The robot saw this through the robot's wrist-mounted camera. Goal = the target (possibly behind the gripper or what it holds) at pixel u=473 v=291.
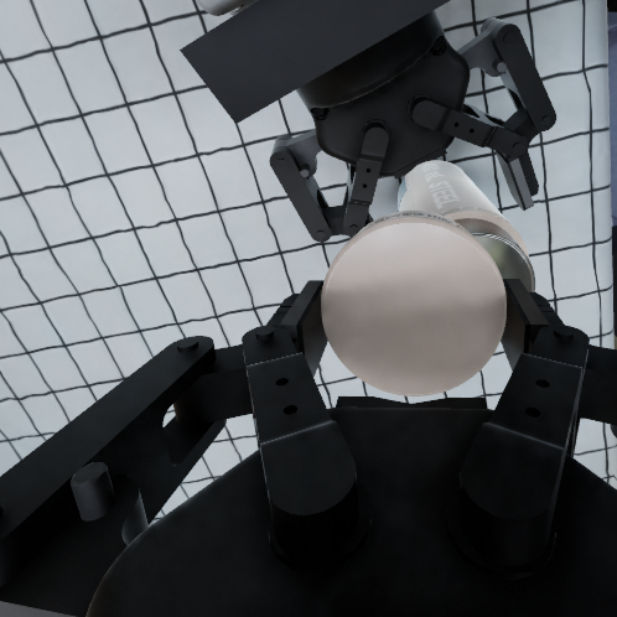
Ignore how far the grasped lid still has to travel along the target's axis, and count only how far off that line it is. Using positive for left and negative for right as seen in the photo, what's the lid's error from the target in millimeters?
+24.2 mm

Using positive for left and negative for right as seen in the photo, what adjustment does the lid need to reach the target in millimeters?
-24.2 mm

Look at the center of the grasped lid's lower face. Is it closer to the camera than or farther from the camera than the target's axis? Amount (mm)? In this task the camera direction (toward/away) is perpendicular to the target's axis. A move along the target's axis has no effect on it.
Closer, 16.3 mm

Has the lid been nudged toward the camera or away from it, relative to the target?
Toward it
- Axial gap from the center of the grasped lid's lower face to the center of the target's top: 15.7 mm
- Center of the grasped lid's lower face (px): (413, 289)

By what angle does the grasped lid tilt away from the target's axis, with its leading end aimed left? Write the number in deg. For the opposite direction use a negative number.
-0.3
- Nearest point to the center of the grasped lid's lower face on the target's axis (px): (481, 308)

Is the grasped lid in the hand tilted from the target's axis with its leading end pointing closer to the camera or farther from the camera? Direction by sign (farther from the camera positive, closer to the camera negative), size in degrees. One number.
12.4

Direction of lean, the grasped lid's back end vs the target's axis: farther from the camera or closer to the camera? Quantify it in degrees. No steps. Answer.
Closer, 12.4°
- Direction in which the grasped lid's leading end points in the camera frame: [0.06, -0.14, 0.99]
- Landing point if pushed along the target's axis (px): (411, 272)
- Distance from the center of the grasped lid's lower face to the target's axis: 29.2 mm
